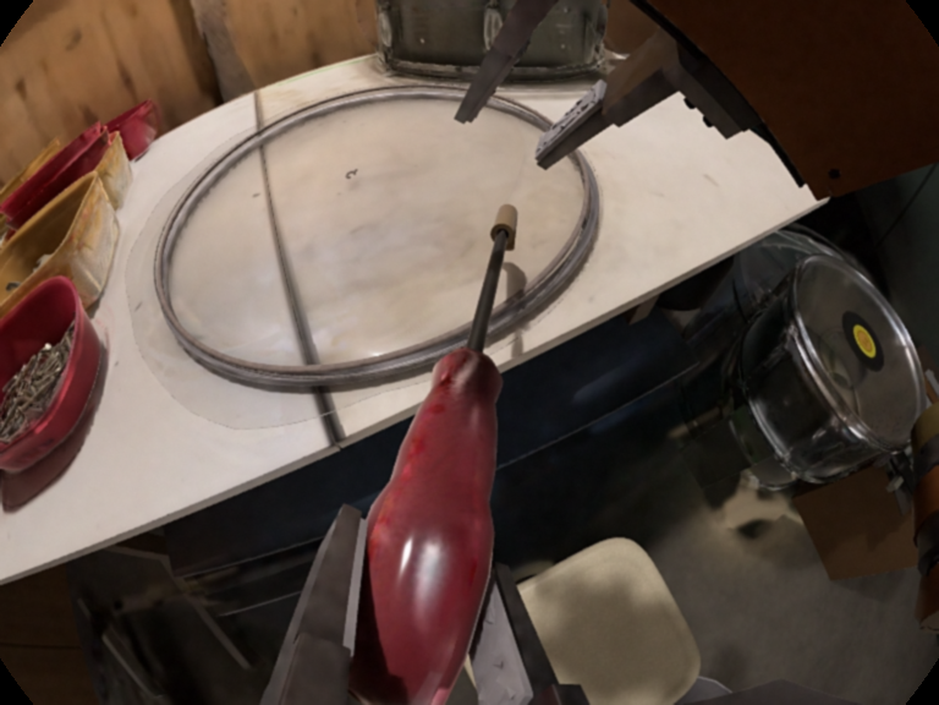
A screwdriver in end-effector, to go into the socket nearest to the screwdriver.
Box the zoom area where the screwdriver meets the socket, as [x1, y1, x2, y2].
[440, 180, 570, 310]
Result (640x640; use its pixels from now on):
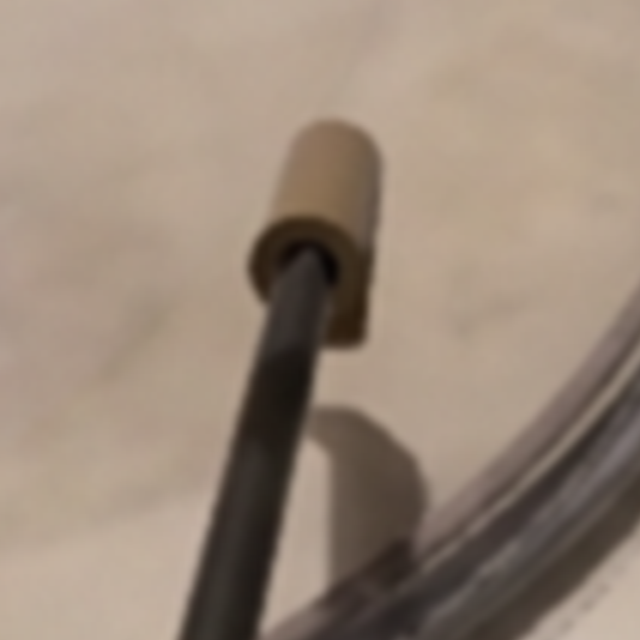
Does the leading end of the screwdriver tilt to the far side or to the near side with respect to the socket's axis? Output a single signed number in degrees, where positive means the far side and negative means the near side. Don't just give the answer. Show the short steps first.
Leading end at [311, 256]
50 mm back along its center line: [244, 532]
If it were straight, that would be at [259, 455]
The difference has a component of 80.8 px to the far side
At about 11.08 px/mm, that's 80.8 / 11.08 = 7.3 mm
Its tail end leans asin(7.3 / 50) = 8° that way, so its leading end points to the near side
=> -8
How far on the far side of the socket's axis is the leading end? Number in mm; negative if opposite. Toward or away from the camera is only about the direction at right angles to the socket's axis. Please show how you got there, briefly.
Leading end at [311, 256], socket at [306, 270]
Gap along the axis ≈ 1.0 mm
Pushed straight in, it lands at [311, 253]
Its miss has a component of 17.6 px to the near side
Scale that way ≈ 9.0 px/mm
Offset = 17.6 / 9.0 = 2.0 mm
=> -2.0
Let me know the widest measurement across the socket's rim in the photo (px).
66 px
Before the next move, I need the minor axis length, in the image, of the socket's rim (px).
60 px
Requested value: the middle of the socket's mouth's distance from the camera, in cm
20.0 cm
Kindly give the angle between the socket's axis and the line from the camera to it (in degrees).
20°
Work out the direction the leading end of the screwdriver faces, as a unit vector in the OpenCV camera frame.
[0.18, -0.70, 0.69]
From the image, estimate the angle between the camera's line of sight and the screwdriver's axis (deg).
28°
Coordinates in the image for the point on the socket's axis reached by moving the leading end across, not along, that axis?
[305, 273]
